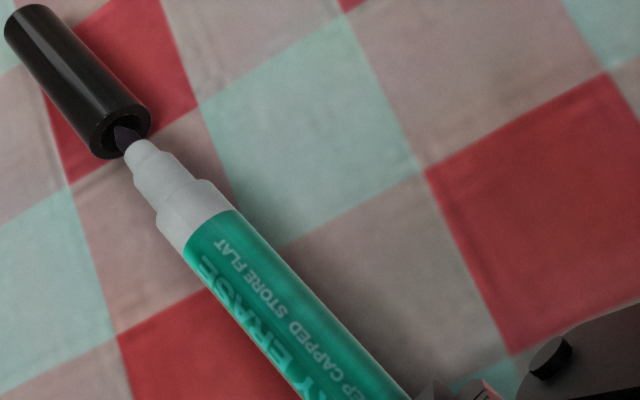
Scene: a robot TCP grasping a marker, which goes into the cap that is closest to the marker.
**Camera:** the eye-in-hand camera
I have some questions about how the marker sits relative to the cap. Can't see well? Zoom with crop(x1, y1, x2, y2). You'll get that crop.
crop(30, 50, 200, 220)
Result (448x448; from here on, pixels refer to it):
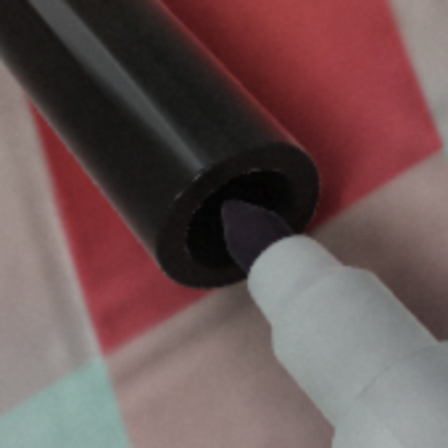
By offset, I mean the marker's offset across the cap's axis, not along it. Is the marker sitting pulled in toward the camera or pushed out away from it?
Pulled in toward the camera, 5.4 mm.
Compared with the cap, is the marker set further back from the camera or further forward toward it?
Further forward
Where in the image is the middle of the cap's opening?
(242, 220)
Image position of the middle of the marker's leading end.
(228, 205)
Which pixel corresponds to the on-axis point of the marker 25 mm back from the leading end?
(398, 397)
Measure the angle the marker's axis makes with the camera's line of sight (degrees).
53°
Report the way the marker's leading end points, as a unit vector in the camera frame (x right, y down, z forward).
[-0.65, -0.66, 0.38]
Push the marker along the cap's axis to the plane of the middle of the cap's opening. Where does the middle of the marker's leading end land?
(216, 191)
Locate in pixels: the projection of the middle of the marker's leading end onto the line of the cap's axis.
(254, 233)
